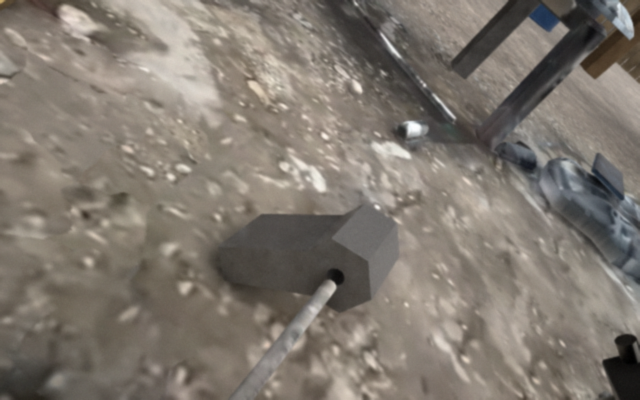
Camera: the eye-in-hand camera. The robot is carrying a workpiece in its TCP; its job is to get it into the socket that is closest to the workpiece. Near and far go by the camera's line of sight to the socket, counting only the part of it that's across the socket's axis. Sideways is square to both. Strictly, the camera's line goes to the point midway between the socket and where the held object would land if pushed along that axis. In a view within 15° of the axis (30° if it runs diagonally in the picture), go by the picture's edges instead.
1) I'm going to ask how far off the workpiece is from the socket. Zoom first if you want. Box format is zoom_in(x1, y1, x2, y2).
zoom_in(280, 240, 380, 340)
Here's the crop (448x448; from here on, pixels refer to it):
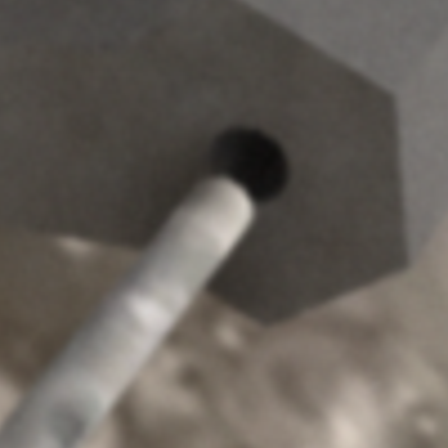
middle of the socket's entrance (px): [248, 164]
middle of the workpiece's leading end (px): [222, 205]
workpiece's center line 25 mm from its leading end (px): [142, 304]
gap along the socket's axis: 3.2 mm
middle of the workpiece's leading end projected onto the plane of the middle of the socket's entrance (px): [231, 194]
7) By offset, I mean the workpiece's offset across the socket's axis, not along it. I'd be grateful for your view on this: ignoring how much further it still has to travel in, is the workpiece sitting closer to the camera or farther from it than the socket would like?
farther
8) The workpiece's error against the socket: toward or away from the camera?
Away
